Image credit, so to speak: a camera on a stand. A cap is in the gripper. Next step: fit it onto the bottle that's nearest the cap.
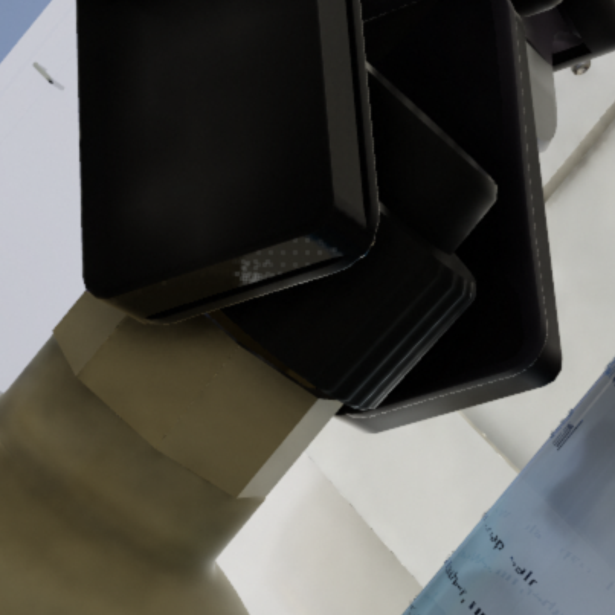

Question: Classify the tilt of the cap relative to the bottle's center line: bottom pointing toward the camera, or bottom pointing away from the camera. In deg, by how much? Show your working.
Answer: If it were straight, the cap would be seen about 82° from end-on
It's seen about 81° from end-on
Its rear end leans 82 - 81 = 1° toward the camera, so its bottom points away from the camera
Answer: 1° away
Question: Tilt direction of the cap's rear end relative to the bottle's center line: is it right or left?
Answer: Right
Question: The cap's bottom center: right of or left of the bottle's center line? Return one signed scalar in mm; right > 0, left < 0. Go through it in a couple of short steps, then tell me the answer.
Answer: Bottom at (248, 298), bottle at (240, 318)
Gap along the axis ≈ 1.8 mm
Pushed straight on, it lands at (235, 315)
Its miss has a component of 6.4 px left
Scale that way ≈ 12.27 px/mm
Offset = 6.4 / 12.27 = 0.5 mm
Answer: -0.5
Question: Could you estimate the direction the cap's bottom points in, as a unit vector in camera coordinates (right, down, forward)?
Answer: [-0.68, 0.73, 0.04]
